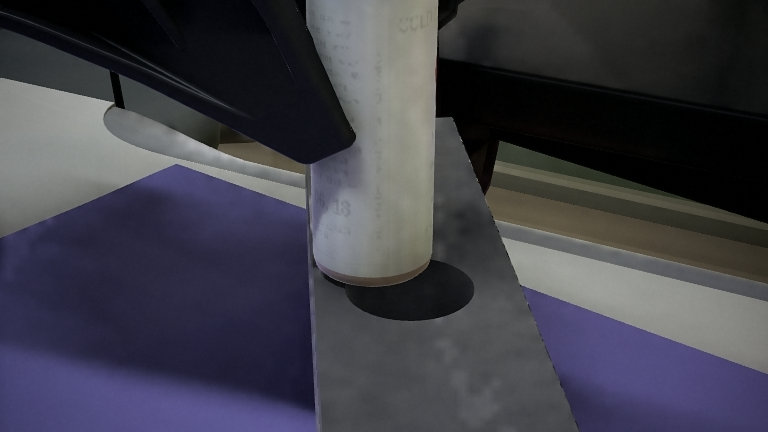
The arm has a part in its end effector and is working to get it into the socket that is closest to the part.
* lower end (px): (372, 261)
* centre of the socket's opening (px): (409, 287)
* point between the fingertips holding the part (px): (362, 140)
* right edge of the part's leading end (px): (430, 262)
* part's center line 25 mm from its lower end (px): (372, 146)
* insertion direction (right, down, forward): [0.00, 0.90, 0.43]
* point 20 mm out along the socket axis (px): (410, 193)
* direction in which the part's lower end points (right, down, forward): [0.00, 0.90, 0.43]
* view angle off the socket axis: 61°
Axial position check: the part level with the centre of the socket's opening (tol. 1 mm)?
yes
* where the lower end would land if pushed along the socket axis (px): (372, 265)
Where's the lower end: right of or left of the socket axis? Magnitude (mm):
left, 7.3 mm
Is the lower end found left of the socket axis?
yes
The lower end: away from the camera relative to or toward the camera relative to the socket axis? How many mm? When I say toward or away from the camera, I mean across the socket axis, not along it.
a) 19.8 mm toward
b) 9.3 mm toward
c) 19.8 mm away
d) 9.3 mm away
d
